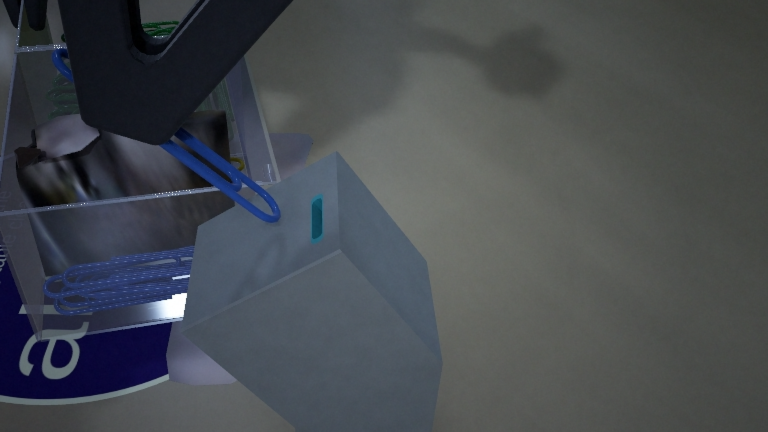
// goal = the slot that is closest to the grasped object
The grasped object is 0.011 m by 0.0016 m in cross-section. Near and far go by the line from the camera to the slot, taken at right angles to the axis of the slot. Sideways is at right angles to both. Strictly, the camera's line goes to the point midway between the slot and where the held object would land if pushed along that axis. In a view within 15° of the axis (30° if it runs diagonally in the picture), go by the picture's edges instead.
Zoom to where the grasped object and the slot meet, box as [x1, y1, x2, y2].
[90, 50, 340, 300]
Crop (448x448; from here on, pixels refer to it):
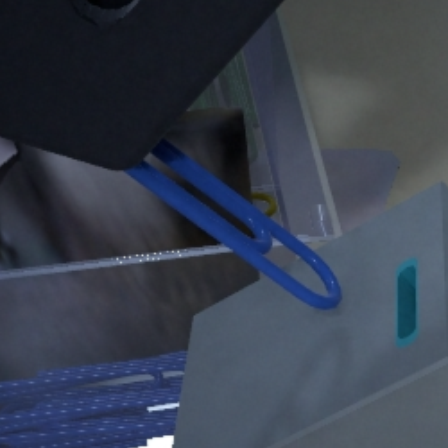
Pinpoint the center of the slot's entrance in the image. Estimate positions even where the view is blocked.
[406, 301]
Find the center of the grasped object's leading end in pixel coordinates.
[340, 299]
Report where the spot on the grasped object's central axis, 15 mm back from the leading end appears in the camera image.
[231, 218]
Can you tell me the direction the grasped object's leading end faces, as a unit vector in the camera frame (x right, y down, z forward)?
[0.72, 0.57, 0.40]
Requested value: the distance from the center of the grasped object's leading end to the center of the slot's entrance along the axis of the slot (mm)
3.1
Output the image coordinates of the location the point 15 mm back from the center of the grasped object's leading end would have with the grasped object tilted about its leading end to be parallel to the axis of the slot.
[255, 208]
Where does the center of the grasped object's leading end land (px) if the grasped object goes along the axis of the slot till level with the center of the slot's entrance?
[356, 316]
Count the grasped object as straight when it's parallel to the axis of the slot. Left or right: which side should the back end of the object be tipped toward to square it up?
Right
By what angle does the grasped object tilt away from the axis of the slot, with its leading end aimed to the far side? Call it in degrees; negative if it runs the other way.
-11.9
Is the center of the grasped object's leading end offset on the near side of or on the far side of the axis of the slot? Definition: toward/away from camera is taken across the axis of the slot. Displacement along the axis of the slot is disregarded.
far side
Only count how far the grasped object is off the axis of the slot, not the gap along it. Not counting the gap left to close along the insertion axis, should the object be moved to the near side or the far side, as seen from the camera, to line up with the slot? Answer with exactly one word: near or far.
near
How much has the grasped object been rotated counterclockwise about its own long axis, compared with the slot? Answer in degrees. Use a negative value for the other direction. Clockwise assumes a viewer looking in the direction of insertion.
8.5
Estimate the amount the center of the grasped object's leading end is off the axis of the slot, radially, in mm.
7.0
